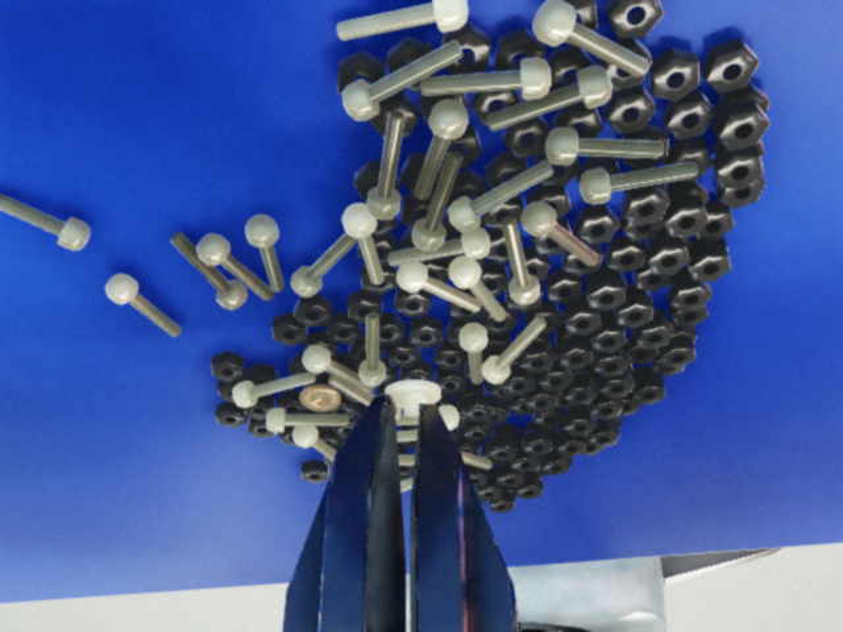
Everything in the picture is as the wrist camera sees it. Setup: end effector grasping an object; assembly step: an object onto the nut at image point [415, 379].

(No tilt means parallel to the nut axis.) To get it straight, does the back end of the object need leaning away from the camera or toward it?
Toward the camera

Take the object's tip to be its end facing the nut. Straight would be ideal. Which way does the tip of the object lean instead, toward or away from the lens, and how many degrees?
Toward the lens, 15°

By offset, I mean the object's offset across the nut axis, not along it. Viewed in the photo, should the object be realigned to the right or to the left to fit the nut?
Right

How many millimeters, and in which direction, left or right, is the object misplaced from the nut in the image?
0.6 mm, left

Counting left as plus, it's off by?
0.6 mm

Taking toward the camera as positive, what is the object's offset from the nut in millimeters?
18.1 mm

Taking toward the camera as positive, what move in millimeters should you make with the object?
-18.1 mm
